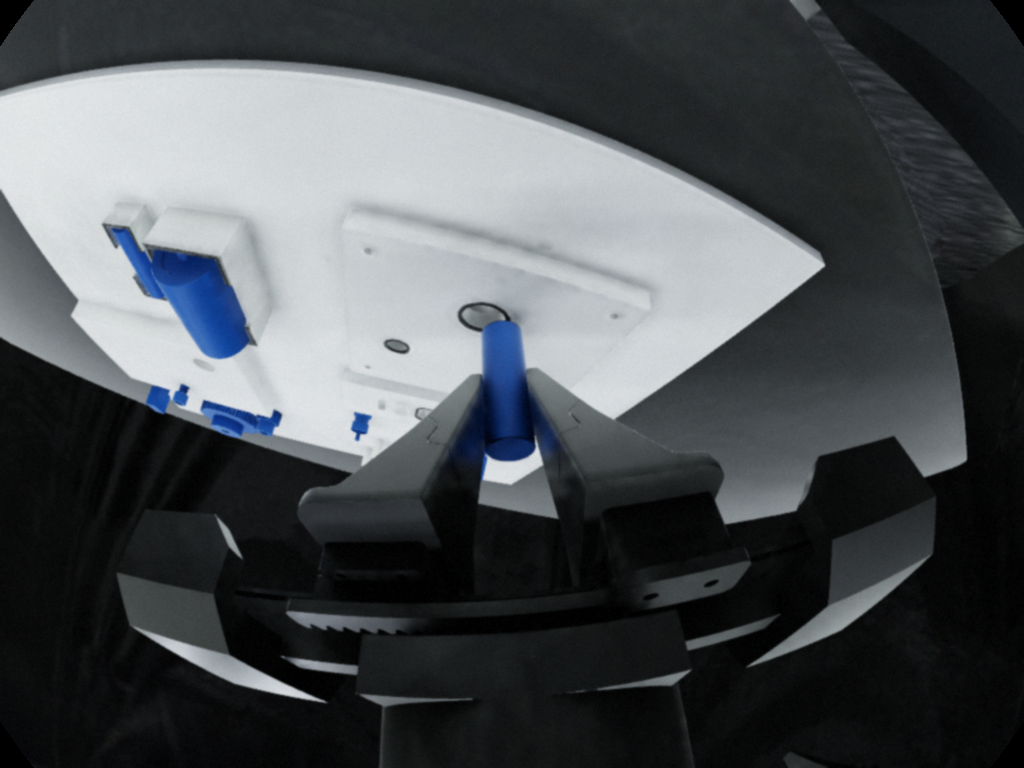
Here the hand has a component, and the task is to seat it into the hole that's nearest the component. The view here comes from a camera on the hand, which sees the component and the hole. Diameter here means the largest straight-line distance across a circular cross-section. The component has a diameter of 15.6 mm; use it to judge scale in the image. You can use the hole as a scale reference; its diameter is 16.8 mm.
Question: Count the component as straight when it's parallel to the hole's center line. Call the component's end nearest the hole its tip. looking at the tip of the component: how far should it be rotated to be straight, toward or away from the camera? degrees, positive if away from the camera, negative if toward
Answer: -13°

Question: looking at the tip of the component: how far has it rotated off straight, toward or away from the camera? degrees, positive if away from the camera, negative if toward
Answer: +13°

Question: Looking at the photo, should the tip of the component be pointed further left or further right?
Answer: It should be pointed further right.

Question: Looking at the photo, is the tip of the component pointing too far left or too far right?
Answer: It's pointing too far left.

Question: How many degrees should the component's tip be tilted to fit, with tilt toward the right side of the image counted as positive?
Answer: 8°

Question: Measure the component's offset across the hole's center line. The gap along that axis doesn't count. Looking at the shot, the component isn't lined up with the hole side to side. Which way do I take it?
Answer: Left

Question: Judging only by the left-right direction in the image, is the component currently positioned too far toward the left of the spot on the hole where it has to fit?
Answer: No

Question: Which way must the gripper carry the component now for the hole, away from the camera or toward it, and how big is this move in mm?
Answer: Away from the camera, 1.6 mm.

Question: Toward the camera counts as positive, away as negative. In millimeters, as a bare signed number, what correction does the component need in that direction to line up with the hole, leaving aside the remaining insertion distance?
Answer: -1.6
